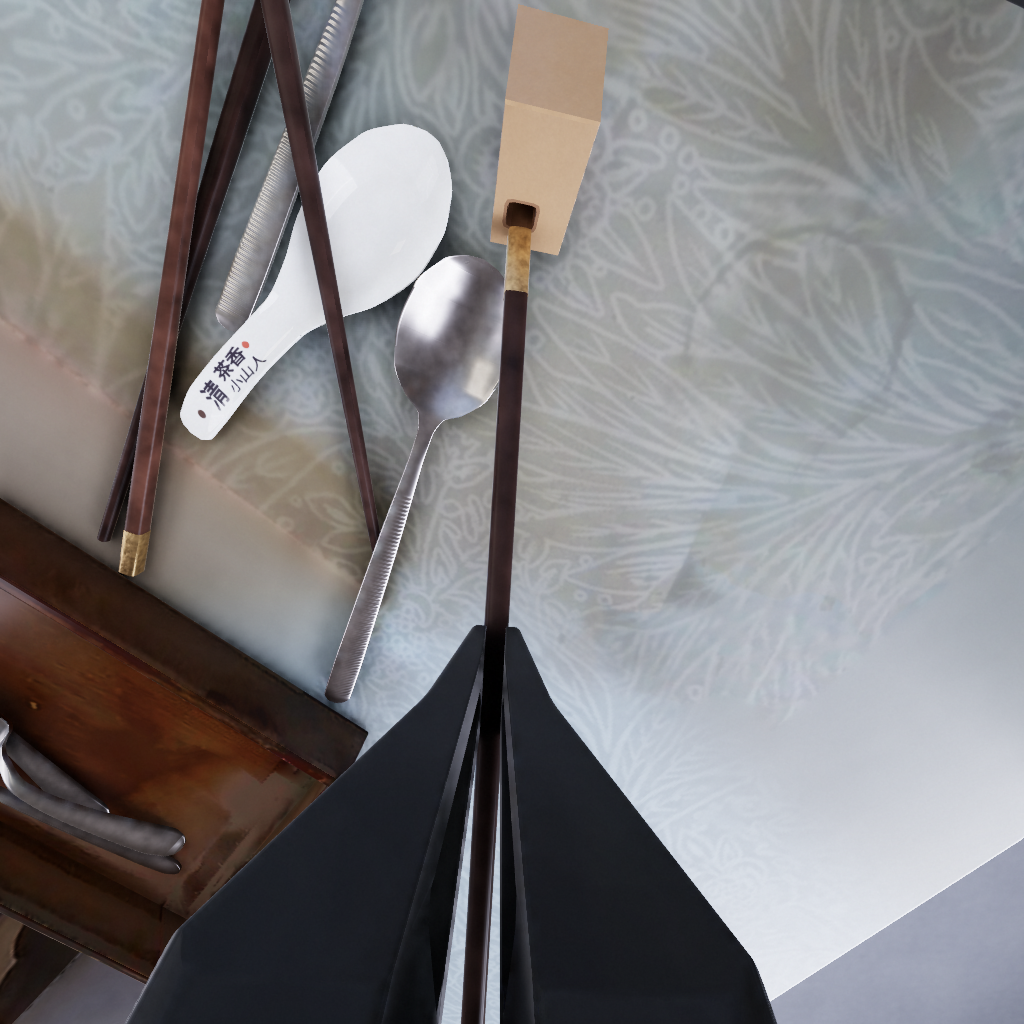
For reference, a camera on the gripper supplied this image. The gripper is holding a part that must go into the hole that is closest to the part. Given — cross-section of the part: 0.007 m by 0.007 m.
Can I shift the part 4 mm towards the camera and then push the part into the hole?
No. Swing the part's rear end 3 degrees left, pivoting on its leading end. Then make that move, and slide it straight in.

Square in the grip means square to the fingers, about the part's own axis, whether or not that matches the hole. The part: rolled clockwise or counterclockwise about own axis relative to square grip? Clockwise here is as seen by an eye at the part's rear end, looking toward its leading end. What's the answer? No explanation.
Clockwise

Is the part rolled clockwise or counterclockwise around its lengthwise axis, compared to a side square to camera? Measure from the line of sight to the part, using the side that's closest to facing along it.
Clockwise

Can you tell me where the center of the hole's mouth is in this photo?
(520, 216)

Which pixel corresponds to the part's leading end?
(519, 233)

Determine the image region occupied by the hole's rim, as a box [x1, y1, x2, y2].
[504, 200, 537, 231]

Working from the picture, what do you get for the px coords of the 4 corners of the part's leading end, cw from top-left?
(509, 222), (532, 225), (529, 244), (506, 241)

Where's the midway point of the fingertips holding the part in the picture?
(495, 644)

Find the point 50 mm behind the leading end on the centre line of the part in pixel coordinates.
(510, 387)

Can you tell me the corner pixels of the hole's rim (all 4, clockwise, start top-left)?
(508, 200), (537, 207), (532, 231), (504, 225)

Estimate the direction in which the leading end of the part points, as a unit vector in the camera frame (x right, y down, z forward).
[0.05, -0.98, 0.18]

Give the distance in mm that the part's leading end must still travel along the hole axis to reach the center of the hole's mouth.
2 mm

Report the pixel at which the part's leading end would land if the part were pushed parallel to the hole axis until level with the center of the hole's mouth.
(519, 228)

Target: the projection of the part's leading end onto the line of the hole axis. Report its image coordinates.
(520, 221)
